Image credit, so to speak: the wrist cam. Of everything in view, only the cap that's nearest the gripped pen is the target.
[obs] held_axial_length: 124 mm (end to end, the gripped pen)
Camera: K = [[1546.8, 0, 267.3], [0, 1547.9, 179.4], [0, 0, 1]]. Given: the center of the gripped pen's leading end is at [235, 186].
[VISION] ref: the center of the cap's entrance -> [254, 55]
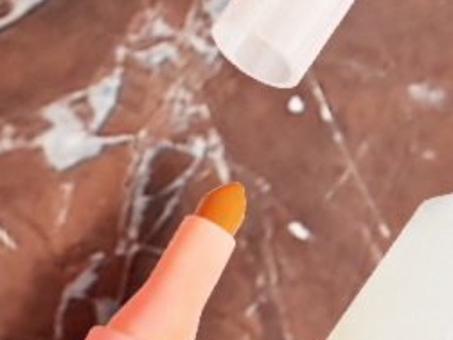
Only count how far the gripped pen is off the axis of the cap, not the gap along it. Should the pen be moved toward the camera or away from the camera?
away from the camera
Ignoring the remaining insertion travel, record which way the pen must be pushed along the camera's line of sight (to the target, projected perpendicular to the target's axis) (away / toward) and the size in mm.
Away, 2.5 mm
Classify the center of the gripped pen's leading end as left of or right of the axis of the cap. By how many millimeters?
Right, 7.7 mm
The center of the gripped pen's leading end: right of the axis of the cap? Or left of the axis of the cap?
Right
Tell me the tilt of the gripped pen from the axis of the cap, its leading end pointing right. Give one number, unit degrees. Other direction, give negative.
-4
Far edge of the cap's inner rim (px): [246, 69]
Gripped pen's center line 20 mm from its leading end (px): [164, 313]
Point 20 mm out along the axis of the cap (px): [179, 167]
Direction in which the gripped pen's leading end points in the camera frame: [0.45, -0.83, 0.33]
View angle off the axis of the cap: 66 degrees
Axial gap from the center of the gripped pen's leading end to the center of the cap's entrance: 18.8 mm
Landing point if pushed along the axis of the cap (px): [304, 80]
